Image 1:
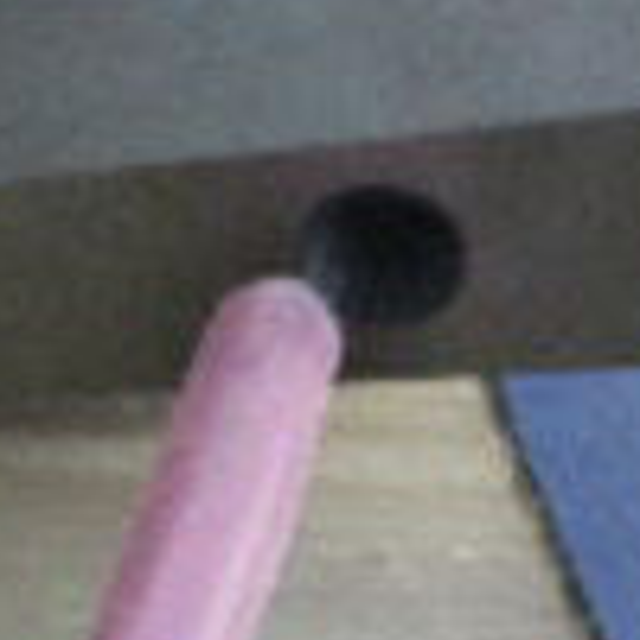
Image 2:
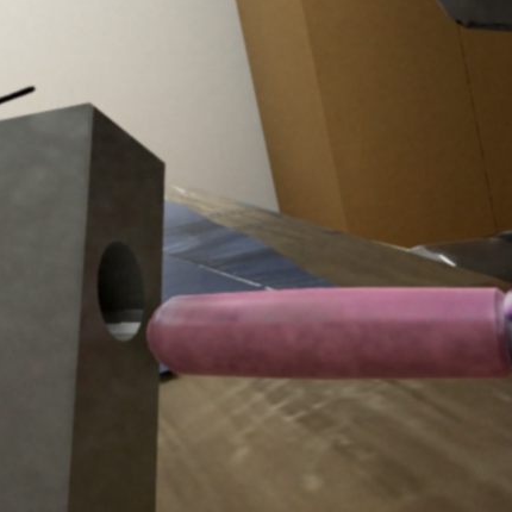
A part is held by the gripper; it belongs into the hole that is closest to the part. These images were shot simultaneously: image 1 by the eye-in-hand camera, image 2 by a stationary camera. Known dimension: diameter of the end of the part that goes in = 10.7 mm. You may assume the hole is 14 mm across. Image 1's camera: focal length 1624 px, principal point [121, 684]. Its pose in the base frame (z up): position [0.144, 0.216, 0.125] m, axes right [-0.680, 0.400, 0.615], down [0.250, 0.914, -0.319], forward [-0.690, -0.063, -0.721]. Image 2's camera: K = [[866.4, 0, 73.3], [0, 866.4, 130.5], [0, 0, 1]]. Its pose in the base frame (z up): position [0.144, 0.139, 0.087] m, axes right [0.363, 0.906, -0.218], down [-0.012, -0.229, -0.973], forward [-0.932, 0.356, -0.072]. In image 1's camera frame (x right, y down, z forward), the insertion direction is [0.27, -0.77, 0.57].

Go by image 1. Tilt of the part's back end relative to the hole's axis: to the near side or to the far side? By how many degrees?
1 deg to the far side
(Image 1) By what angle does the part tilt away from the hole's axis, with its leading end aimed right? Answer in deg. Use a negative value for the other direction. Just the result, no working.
1
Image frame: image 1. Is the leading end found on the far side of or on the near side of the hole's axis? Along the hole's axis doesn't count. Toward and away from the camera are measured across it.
Far side
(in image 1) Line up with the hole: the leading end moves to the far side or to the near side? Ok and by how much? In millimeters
2.7 mm to the near side
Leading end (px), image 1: [287, 304]
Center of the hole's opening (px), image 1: [380, 259]
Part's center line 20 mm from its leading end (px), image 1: [223, 478]
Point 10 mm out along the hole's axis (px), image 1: [356, 338]
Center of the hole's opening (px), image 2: [121, 290]
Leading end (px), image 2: [153, 335]
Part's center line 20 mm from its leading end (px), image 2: [297, 334]
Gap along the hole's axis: 5.4 mm
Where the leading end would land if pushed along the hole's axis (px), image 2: [118, 336]
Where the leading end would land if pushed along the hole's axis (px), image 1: [301, 263]
